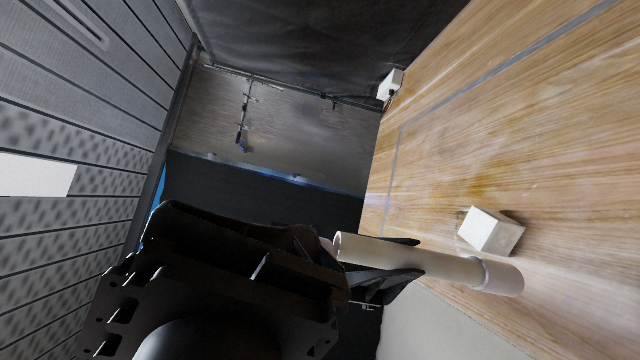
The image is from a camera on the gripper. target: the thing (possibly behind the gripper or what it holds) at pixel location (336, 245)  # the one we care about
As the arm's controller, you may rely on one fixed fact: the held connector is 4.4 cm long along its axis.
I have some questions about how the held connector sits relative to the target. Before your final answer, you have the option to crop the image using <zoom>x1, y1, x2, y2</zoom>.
<zoom>280, 210, 380, 310</zoom>
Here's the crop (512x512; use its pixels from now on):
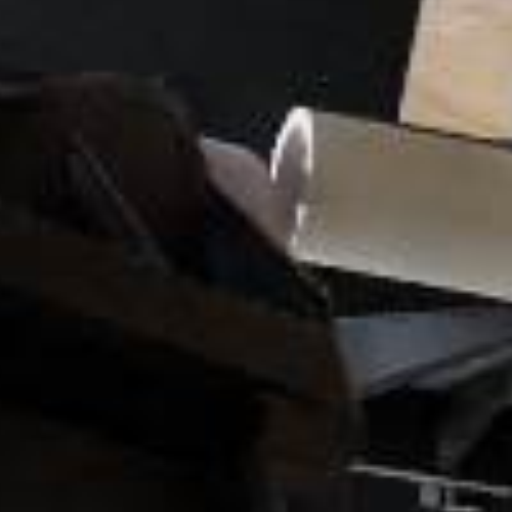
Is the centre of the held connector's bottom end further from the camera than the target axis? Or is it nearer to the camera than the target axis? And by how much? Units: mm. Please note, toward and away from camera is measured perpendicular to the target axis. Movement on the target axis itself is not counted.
Can't tell exactly from this view: somewhere between 8.0 mm nearer and 7.0 mm further. I'd look again from closer, or from another side.
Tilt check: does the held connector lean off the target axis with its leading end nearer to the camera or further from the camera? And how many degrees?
Further, 24.8°
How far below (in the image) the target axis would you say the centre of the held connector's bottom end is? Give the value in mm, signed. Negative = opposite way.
12.9
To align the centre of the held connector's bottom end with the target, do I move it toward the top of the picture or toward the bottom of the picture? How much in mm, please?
Up, 12.9 mm
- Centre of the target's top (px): [287, 179]
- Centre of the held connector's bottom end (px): [223, 242]
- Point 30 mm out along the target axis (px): [131, 148]
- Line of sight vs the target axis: 74.1°
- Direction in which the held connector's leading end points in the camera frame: [0.78, 0.34, 0.52]
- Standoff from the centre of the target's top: 10.3 mm
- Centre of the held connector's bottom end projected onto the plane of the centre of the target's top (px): [277, 252]
